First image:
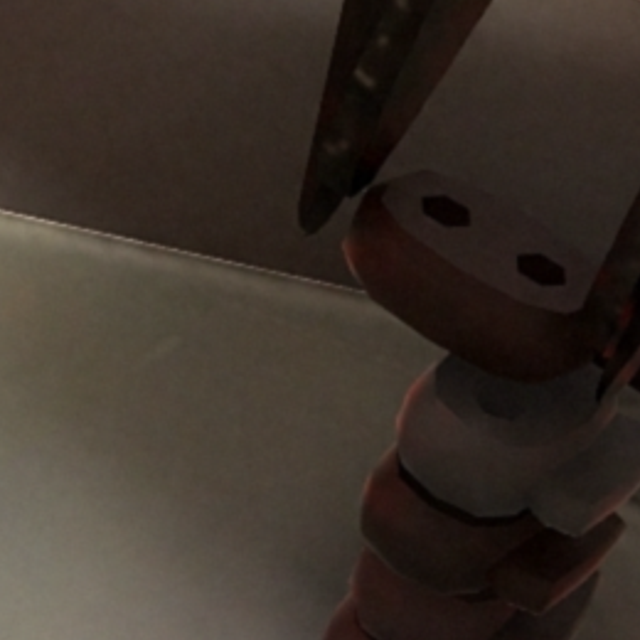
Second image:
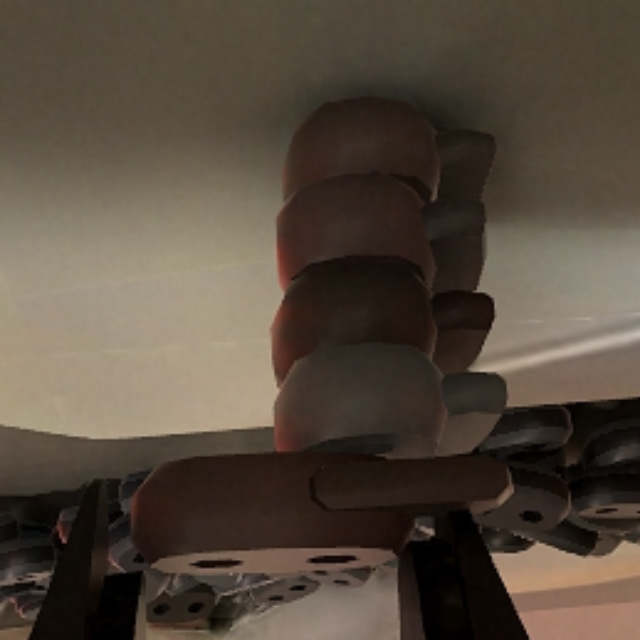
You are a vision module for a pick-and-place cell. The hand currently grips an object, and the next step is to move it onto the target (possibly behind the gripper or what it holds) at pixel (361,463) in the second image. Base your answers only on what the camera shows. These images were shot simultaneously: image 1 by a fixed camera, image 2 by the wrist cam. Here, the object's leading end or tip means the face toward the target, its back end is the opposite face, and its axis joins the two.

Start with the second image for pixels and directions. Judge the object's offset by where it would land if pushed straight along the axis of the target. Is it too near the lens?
Yes

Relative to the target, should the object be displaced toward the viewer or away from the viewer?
Away from the viewer

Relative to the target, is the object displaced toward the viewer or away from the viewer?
Toward the viewer

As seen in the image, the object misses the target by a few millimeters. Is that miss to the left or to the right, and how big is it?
To the left, 7 mm

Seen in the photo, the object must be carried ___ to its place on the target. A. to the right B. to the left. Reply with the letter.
A

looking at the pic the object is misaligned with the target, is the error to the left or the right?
to the left
